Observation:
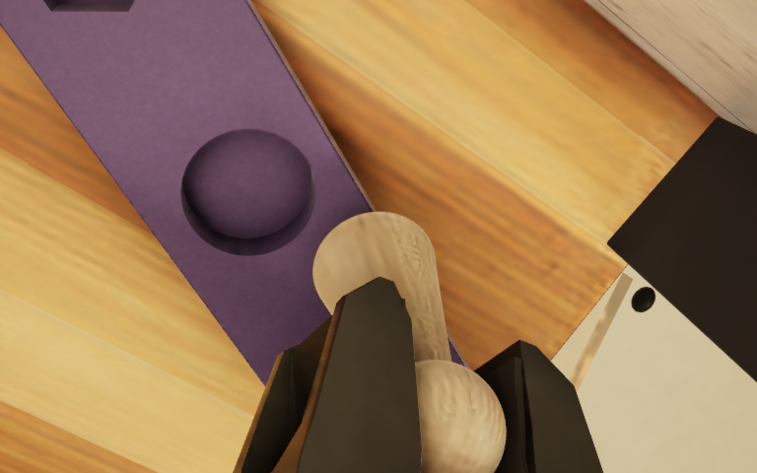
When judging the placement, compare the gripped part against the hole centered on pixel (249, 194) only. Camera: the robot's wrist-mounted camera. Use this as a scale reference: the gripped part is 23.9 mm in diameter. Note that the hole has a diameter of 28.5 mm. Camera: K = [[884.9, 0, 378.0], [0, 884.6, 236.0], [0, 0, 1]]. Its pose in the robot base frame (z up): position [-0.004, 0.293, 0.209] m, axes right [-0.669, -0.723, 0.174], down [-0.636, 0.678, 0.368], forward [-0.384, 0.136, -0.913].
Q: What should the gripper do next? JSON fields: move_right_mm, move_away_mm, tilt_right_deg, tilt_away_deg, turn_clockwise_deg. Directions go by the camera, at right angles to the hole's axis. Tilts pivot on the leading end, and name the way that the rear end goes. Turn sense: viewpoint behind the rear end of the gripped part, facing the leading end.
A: {"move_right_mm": -20.2, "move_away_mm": -12.1, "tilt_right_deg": 1, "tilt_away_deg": -4, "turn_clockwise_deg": 0}

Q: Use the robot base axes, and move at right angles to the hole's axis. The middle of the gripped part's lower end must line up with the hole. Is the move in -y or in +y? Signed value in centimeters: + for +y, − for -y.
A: 1.15

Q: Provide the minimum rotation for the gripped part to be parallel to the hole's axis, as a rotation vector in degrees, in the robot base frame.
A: [3, 3, 0]

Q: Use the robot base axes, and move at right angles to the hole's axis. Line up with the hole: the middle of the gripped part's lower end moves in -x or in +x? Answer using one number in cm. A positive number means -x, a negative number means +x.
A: -2.05

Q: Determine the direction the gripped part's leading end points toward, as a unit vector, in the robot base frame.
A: [0.06, -0.05, -1.00]

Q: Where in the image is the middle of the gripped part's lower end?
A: (373, 266)

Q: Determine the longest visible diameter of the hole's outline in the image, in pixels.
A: 136 px

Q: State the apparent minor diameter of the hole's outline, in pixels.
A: 126 px

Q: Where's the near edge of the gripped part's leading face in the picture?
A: (360, 212)

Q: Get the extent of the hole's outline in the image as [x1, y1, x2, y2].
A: [181, 128, 316, 255]

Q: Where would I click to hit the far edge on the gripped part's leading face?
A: (386, 316)

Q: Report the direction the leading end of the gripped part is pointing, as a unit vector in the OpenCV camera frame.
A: [-0.18, -0.44, 0.88]

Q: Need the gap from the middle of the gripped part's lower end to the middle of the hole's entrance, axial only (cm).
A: 2.58 cm

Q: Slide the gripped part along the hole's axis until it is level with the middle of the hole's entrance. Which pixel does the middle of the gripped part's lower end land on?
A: (354, 219)

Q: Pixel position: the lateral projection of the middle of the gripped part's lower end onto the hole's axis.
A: (255, 239)
